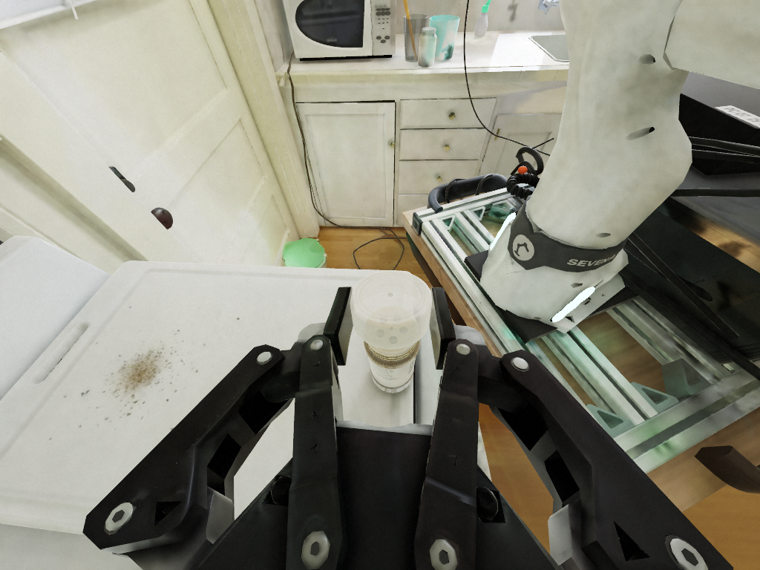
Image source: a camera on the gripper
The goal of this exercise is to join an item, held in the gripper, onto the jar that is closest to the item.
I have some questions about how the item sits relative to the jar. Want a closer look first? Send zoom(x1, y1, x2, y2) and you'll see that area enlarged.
zoom(270, 220, 470, 420)
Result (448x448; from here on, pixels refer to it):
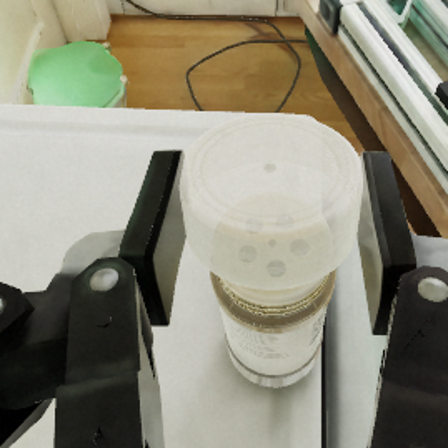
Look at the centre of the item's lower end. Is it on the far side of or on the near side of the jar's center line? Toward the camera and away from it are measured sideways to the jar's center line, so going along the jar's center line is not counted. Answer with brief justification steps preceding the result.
Bottom at (270, 218), jar at (272, 242)
Gap along the axis ≈ 38.3 mm
Pushed straight on, it lands at (271, 277)
Its miss has a component of 35.1 px to the near side
Scale that way ≈ 2.91 px/mm
Offset = 35.1 / 2.91 = 12.1 mm
Answer: Near side
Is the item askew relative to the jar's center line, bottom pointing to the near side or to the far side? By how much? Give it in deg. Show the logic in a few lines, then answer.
If it were straight, the item would be seen about 29° from end-on
It's seen about 42° from end-on
Its back end leans 42 - 29 = 13° to the far side, so its bottom points to the near side
Answer: Near side, 13 degrees
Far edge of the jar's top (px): (271, 190)
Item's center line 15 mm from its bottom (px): (270, 175)
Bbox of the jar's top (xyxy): [212, 190, 333, 300]
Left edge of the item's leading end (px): (185, 219)
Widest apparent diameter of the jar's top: 122 px
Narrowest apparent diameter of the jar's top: 110 px
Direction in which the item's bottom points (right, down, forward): [0.04, 0.76, 0.64]
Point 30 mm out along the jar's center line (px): (271, 194)
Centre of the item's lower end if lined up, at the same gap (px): (271, 178)
